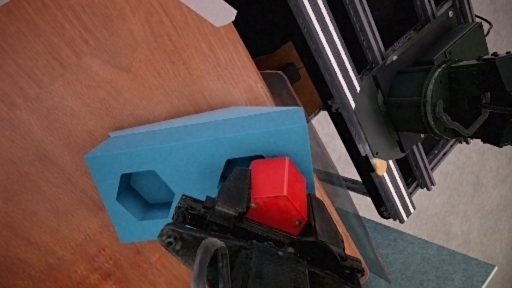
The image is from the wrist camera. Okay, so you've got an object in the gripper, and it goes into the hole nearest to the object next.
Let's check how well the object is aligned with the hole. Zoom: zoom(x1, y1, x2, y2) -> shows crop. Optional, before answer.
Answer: zoom(180, 78, 390, 288)
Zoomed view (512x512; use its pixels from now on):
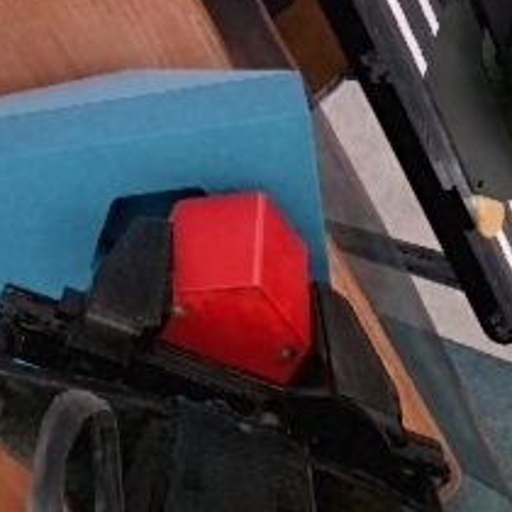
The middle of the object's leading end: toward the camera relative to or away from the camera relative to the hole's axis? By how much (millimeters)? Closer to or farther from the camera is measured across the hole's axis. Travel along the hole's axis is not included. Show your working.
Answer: Leading end at (229, 254), hole at (169, 256)
Gap along the axis ≈ 4.8 mm
Pushed straight in, it lands at (230, 245)
Its miss has a component of 17.2 px toward the camera
Scale that way ≈ 3.05 px/mm
Offset = 17.2 / 3.05 = 5.6 mm
Answer: 5.6 mm toward
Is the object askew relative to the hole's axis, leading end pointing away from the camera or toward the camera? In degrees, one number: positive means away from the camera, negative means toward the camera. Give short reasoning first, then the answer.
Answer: If it were straight, the object would be seen about 30° from end-on
It's seen about 36° from end-on
Its back end leans 36 - 30 = 6° away from the camera, so its leading end points toward the camera
Answer: -6
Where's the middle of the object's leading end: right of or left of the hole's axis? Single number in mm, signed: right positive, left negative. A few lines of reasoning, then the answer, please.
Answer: Leading end at (229, 254), hole at (169, 256)
Gap along the axis ≈ 4.8 mm
Pushed straight in, it lands at (230, 245)
Its miss has a component of 59.3 px right
Scale that way ≈ 3.5 px/mm
Offset = 59.3 / 3.5 = 16.9 mm
Answer: +16.9
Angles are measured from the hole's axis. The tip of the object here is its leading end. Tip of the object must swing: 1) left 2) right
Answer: 1
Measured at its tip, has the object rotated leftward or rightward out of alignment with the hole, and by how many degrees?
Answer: Rightward, 2°
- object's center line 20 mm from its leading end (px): (225, 301)
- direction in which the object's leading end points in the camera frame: [0.11, -0.48, 0.87]
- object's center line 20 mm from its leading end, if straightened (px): (228, 294)
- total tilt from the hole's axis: 6 degrees
